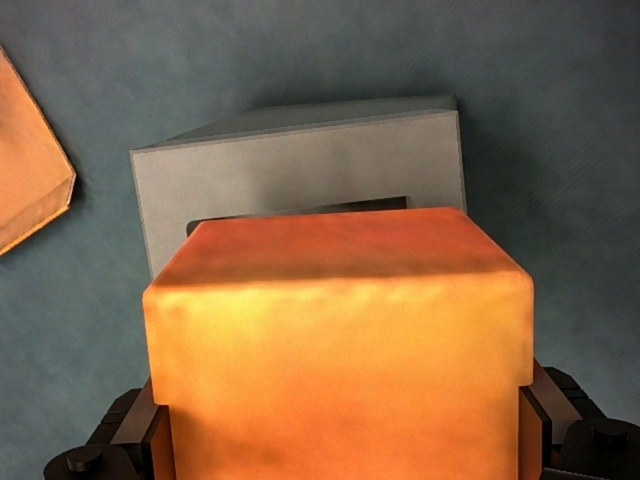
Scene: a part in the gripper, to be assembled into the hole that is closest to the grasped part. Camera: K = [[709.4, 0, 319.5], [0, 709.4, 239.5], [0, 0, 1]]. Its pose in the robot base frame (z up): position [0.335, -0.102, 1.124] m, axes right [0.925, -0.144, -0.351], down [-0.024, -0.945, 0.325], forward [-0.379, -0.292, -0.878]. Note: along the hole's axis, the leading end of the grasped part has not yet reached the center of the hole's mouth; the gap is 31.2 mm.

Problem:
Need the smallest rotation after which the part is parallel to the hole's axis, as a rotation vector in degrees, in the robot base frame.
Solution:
[-1, 0, 0]

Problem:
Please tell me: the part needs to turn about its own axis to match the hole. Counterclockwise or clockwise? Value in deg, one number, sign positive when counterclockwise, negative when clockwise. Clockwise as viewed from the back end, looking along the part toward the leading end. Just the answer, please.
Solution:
+3

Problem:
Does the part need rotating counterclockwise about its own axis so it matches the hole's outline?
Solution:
Yes

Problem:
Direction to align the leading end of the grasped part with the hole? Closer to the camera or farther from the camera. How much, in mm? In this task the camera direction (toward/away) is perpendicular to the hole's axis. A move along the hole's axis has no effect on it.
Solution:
Farther, 4 mm

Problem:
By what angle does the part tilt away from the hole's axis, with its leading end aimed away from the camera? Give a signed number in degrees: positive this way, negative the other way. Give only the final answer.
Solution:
-1

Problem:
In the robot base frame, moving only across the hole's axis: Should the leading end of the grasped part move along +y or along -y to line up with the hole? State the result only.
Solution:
-y

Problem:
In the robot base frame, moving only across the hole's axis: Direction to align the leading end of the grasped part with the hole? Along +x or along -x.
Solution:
-x

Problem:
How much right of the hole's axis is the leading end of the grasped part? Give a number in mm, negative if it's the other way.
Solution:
+7

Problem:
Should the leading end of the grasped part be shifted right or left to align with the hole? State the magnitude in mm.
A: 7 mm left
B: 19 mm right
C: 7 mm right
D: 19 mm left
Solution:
A
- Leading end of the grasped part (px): (336, 334)
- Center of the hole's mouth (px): (313, 316)
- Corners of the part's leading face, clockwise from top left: (198, 220), (461, 205), (465, 441), (221, 455)
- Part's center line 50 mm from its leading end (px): (342, 417)
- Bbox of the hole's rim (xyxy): [184, 194, 435, 430]
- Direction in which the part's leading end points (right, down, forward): [0.00, -0.21, 0.98]
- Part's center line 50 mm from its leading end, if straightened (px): (343, 415)
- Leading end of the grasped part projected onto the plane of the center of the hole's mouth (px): (334, 302)
